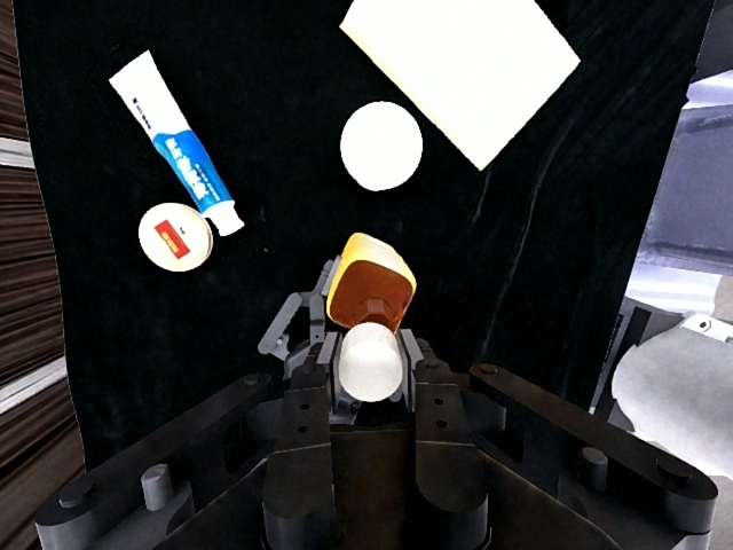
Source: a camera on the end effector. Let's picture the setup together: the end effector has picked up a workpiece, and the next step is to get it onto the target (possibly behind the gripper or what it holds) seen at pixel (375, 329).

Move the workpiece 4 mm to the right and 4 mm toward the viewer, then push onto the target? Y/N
No. Swing the workpiece's tail end 4° away from the viewer, pivoting on its leading end. Then make that move, and guide it straight on.
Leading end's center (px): (369, 349)
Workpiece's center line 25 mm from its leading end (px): (370, 372)
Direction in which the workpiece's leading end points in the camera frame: [-0.01, -0.17, 0.99]
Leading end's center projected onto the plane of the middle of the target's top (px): (368, 336)
